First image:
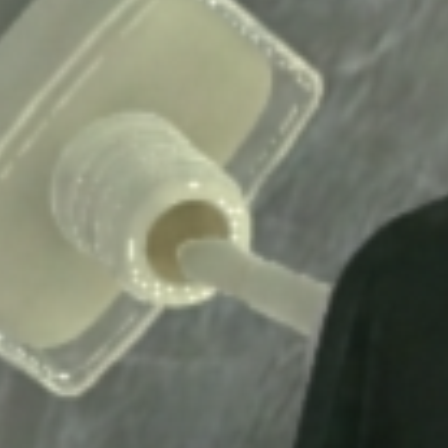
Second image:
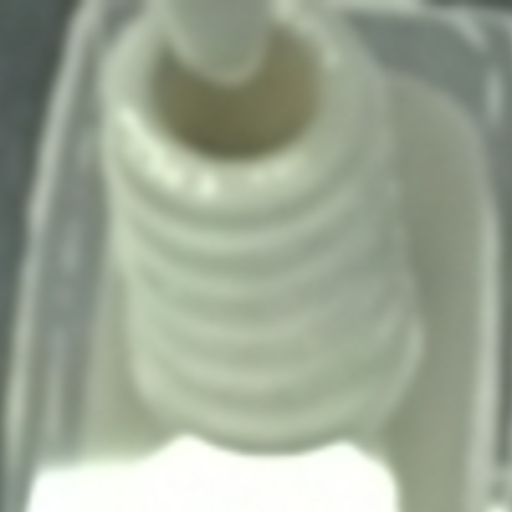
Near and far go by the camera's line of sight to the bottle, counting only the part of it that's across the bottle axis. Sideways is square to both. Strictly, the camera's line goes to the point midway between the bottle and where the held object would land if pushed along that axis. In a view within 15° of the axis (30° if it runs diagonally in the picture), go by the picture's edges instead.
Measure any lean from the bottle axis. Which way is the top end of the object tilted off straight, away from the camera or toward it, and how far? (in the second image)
Toward the camera, 7 degrees

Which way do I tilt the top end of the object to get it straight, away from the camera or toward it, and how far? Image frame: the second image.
Away from the camera, 7 degrees
